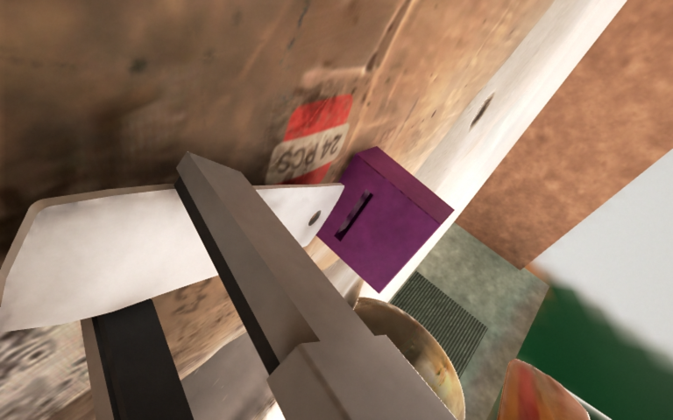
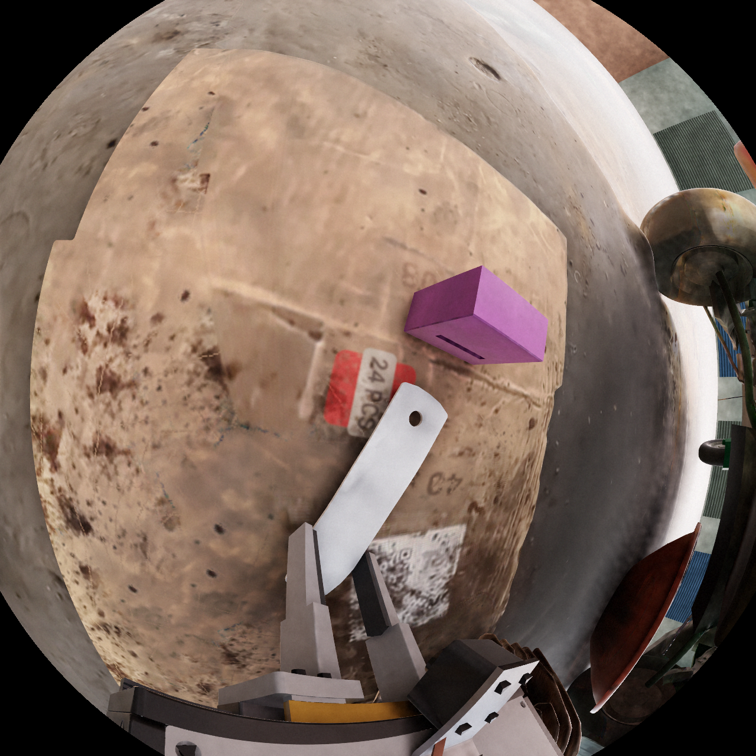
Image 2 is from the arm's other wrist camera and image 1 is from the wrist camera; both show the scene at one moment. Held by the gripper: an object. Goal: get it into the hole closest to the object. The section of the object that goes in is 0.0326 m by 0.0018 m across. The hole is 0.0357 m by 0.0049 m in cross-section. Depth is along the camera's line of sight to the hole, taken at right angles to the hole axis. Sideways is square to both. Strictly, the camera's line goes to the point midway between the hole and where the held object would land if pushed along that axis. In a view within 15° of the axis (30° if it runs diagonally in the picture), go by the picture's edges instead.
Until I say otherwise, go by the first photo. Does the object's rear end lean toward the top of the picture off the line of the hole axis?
Yes

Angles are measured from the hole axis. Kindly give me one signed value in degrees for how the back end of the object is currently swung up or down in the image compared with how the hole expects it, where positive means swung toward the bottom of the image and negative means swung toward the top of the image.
-7°

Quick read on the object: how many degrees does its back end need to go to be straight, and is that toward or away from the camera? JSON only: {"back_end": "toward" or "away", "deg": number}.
{"back_end": "away", "deg": 16}

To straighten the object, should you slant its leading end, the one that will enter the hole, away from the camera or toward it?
toward

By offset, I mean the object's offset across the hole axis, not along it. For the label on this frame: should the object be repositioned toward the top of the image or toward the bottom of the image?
Bottom

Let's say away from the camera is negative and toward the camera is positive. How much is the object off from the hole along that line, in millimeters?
+9.1 mm

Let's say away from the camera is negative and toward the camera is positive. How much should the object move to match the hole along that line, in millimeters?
-9.1 mm

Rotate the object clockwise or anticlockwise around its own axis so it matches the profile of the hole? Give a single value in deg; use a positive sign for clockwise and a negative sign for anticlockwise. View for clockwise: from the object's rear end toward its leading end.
6

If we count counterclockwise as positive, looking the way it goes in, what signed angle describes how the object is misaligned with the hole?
6°

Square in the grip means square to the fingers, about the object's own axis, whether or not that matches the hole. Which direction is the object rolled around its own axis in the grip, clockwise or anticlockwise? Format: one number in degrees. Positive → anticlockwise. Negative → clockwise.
7
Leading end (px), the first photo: (326, 215)
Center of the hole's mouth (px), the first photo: (352, 216)
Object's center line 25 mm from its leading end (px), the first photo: (301, 219)
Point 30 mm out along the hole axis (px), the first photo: (321, 236)
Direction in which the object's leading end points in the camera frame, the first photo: [0.36, -0.06, 0.93]
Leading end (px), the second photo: (429, 394)
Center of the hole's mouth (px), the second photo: (461, 347)
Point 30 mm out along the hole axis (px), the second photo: (449, 400)
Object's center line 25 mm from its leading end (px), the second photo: (405, 435)
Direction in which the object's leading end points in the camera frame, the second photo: [0.52, -0.81, 0.26]
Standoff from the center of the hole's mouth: 30.5 mm
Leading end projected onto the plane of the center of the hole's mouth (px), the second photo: (443, 340)
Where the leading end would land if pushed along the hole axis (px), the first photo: (358, 197)
